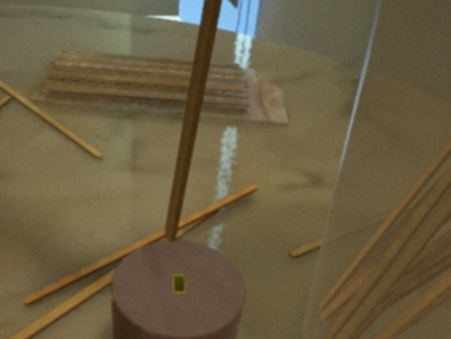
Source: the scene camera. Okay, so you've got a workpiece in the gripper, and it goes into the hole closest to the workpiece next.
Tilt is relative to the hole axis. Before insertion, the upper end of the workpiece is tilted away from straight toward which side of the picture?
Right

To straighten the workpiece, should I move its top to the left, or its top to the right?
Top to the left

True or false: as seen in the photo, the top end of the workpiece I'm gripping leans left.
False

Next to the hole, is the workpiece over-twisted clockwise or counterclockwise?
counterclockwise

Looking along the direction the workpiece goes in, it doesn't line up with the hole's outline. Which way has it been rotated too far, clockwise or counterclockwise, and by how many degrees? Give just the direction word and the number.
counterclockwise 21

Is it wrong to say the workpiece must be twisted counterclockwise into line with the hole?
Yes

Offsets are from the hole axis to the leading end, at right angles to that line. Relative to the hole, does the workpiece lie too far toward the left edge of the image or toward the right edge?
It lies too far toward the left edge.

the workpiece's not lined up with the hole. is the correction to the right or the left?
to the right

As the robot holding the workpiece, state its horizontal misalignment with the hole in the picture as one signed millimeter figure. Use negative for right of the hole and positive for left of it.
+3.7 mm
